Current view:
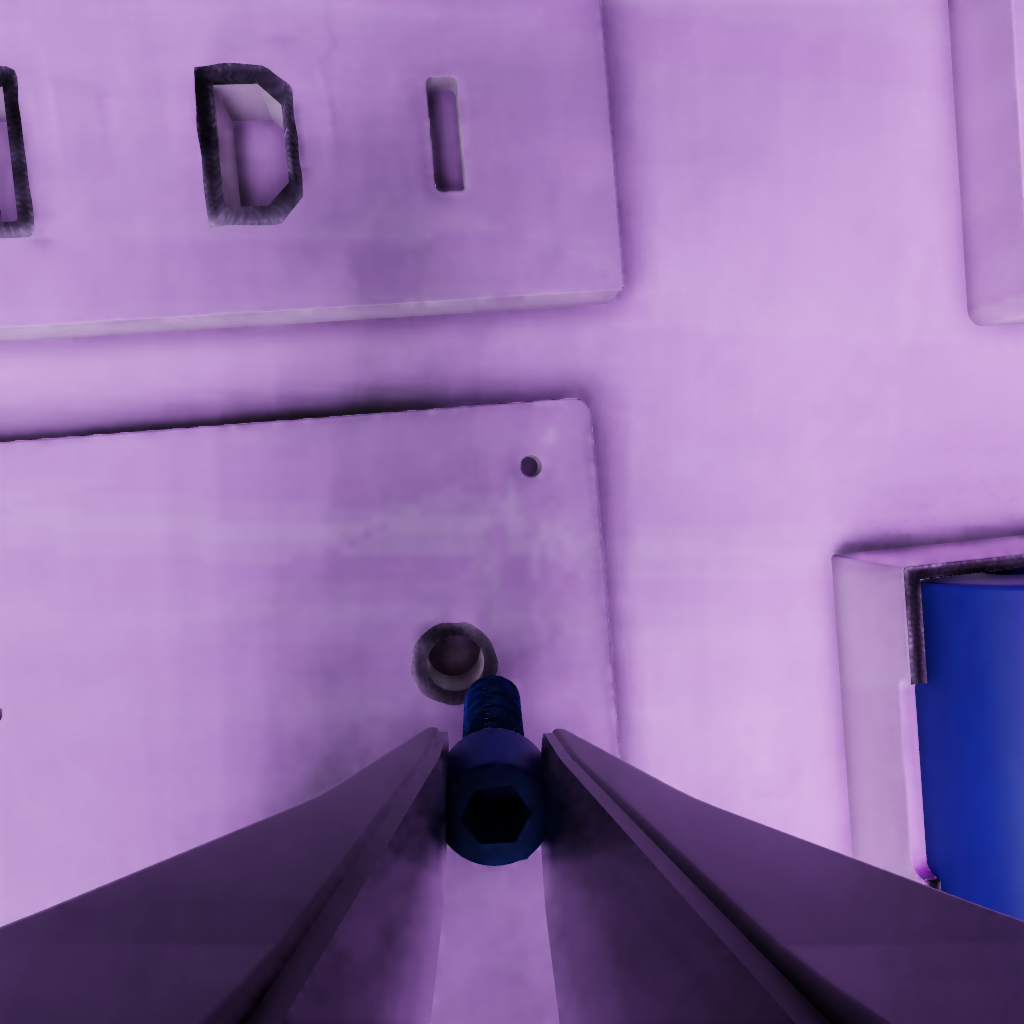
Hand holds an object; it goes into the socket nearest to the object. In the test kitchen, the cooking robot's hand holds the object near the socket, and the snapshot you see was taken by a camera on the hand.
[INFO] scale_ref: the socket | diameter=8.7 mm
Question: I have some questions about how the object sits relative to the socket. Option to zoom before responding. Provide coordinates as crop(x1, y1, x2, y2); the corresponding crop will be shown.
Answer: crop(340, 580, 620, 860)
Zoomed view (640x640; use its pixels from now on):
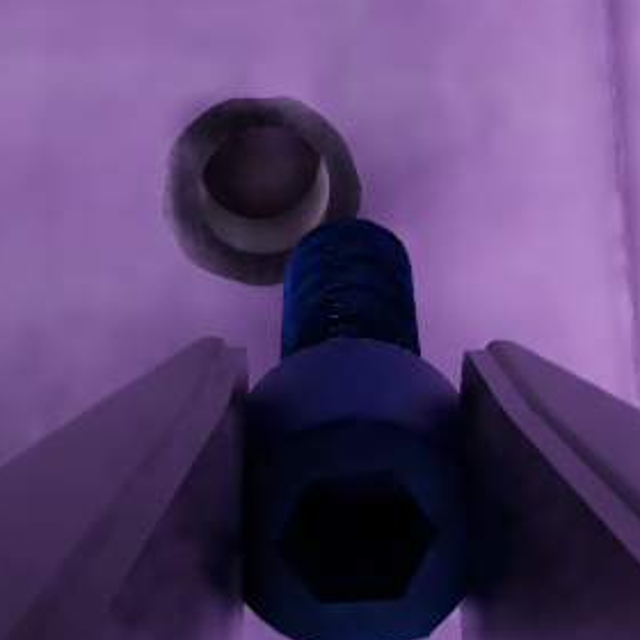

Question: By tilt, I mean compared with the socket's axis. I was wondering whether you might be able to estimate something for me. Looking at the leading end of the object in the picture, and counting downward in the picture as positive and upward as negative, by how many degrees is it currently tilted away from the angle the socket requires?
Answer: -9.5°

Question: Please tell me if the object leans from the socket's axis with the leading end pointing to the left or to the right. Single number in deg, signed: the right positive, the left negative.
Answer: 4.3

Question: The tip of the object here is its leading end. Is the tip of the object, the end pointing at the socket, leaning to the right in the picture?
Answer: Yes

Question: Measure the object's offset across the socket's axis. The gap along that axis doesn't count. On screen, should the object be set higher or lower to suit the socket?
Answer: higher

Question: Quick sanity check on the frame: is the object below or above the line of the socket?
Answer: Below

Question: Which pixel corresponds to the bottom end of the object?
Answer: [348, 274]

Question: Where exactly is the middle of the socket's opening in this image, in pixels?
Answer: [265, 191]

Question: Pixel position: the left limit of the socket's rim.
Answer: [199, 192]

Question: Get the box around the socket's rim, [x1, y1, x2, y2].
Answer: [199, 126, 329, 255]

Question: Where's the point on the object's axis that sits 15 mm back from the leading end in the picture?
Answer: [351, 395]

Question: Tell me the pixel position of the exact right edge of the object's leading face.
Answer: [412, 274]

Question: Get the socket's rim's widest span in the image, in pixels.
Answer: 132

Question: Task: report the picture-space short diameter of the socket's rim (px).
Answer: 127

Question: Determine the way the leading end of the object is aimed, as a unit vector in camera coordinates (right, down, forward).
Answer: [-0.04, -0.19, 0.98]

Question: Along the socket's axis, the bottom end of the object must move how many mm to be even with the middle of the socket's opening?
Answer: Unclear from nearly end-on: about 0 to 12 mm. A look from the side would settle it.

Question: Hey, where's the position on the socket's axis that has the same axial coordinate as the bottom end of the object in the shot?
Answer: [269, 219]

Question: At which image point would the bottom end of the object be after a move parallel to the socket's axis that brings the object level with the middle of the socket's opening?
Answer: [338, 242]

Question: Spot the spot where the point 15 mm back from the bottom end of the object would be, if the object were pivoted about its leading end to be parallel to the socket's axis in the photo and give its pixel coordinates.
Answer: [372, 351]
